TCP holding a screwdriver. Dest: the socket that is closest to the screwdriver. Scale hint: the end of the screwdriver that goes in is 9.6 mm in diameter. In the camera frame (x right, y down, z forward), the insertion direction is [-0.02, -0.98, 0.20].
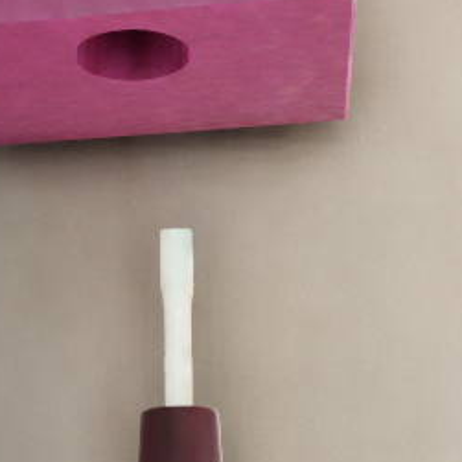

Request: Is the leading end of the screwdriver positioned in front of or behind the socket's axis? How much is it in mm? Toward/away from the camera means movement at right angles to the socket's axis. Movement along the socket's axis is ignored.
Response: Behind, 0.2 mm
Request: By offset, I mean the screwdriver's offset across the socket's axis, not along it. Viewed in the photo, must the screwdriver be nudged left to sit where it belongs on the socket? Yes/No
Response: Yes
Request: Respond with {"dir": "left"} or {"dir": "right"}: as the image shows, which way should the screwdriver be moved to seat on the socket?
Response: {"dir": "left"}
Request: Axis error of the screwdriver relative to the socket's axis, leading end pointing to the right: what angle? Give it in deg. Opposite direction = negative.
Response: 0
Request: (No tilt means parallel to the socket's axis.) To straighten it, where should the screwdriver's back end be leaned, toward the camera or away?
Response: It should be leaned away from the camera.
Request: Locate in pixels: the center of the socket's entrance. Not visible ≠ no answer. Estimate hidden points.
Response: (132, 56)
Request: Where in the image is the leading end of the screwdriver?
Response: (176, 229)
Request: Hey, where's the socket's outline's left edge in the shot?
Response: (73, 57)
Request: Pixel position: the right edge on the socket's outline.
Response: (191, 55)
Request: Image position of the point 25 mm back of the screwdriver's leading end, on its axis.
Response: (179, 435)
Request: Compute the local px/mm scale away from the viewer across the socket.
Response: 3.4
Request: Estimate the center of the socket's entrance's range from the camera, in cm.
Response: 12.6 cm
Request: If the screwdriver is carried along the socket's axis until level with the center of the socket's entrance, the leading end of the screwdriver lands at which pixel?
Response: (171, 56)
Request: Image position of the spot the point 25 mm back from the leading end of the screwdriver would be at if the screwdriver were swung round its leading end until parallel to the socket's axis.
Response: (181, 435)
